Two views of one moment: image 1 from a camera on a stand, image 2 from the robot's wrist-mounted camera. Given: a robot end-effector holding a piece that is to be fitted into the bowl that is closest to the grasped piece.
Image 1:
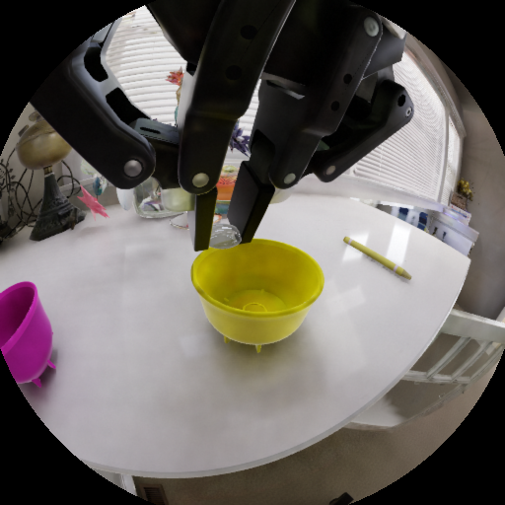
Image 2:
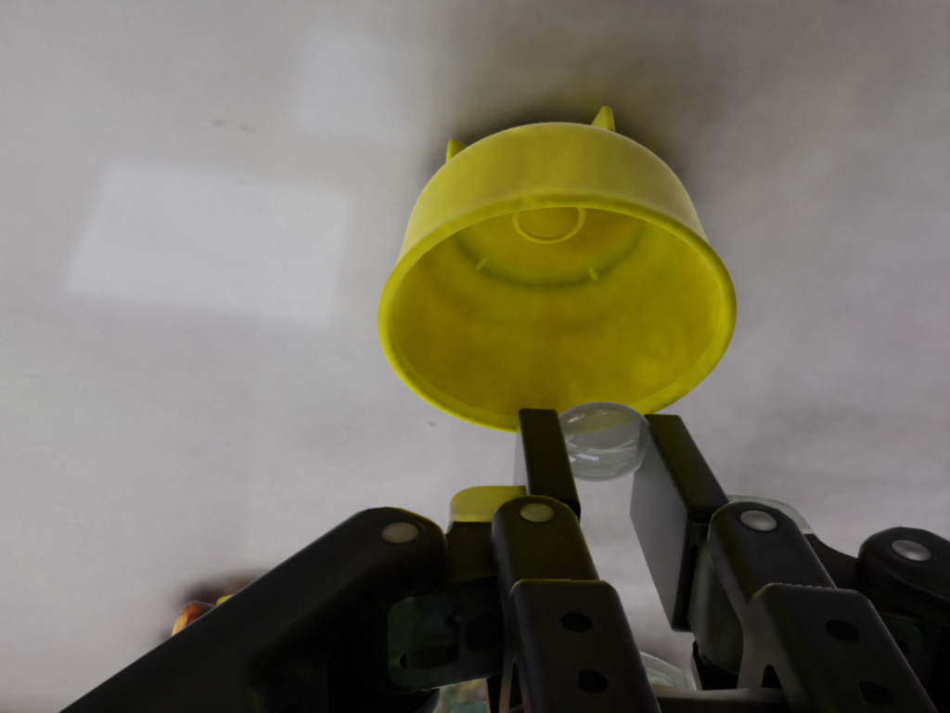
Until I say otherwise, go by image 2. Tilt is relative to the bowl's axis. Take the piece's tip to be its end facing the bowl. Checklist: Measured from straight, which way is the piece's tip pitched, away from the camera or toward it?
The tip is pitched 3.5° away from the camera.
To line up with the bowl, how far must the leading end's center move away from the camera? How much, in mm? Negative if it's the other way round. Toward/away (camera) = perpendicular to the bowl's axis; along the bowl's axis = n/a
-21.9
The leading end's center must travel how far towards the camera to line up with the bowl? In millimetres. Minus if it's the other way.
21.9
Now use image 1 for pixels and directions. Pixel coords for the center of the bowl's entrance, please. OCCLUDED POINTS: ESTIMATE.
(258, 265)
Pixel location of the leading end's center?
(222, 241)
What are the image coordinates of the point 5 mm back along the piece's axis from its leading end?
(222, 232)
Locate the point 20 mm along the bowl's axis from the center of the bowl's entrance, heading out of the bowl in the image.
(262, 222)
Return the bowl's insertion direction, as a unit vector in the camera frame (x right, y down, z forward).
[-0.06, 0.88, 0.47]
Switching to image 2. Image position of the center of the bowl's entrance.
(555, 336)
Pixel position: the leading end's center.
(597, 429)
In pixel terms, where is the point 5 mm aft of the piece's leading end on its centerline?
(599, 450)
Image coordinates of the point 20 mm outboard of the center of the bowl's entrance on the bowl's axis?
(560, 434)
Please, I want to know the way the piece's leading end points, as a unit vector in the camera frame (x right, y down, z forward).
[0.01, -0.73, 0.68]
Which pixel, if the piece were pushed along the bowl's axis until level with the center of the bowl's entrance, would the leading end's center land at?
(595, 410)
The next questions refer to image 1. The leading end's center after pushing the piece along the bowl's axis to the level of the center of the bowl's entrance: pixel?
(222, 248)
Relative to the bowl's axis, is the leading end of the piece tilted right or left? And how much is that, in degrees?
left, 1.6°
